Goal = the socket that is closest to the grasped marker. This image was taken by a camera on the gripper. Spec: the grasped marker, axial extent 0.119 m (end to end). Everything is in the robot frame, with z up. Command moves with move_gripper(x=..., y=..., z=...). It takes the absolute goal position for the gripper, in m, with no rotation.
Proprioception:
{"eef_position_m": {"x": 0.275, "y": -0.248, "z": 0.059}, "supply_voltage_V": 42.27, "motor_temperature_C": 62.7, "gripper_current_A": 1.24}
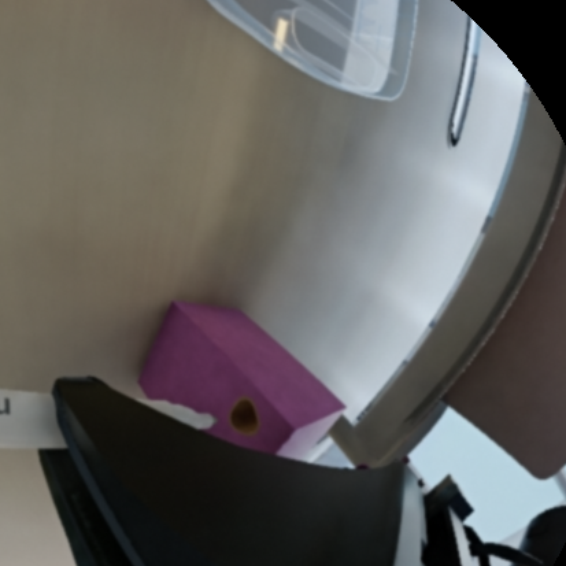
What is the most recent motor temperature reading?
62.7 C
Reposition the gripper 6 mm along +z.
move_gripper(x=0.275, y=-0.248, z=0.065)
